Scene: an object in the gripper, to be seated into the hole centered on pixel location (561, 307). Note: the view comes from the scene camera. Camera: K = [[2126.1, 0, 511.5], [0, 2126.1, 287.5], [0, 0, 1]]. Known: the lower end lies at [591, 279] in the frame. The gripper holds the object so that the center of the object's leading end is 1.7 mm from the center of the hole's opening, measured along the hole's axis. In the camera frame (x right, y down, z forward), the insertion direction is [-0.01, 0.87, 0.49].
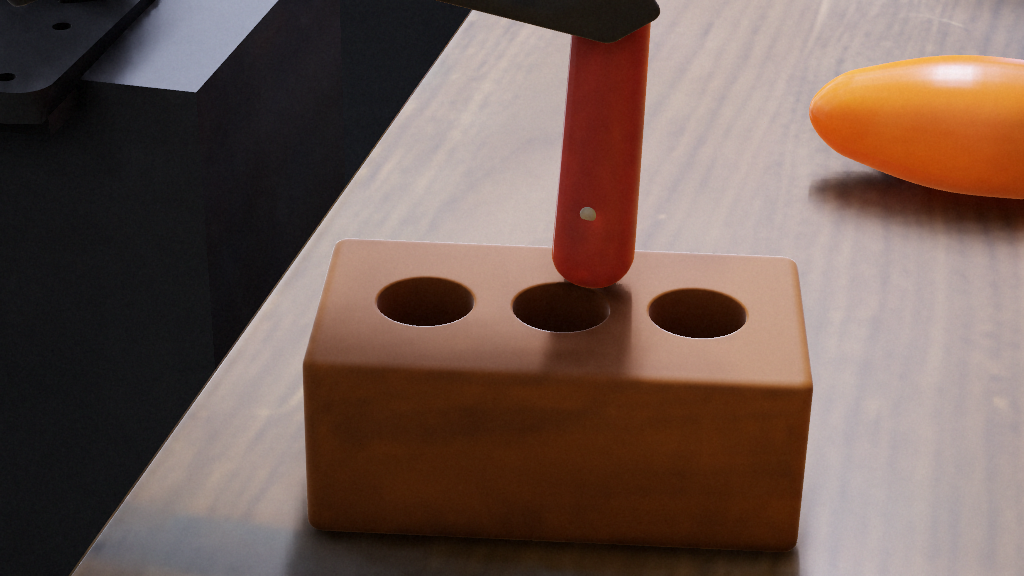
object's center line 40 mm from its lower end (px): [601, 105]
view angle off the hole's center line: 60 degrees
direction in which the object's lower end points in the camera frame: [-0.03, 0.86, 0.51]
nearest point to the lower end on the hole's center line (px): [561, 299]
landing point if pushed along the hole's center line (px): [591, 286]
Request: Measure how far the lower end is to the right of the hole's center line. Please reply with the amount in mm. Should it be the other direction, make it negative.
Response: 6.0
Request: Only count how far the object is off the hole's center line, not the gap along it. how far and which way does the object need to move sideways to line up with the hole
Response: 6.0 mm left
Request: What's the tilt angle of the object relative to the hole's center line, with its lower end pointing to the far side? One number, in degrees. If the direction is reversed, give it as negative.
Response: 1
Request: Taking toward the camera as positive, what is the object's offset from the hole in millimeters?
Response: -9.0 mm
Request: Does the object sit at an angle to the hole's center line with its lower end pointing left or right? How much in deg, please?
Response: left, 1 degree
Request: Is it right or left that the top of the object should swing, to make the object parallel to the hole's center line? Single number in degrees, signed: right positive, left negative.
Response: -1
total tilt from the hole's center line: 2 degrees
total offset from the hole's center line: 10.9 mm
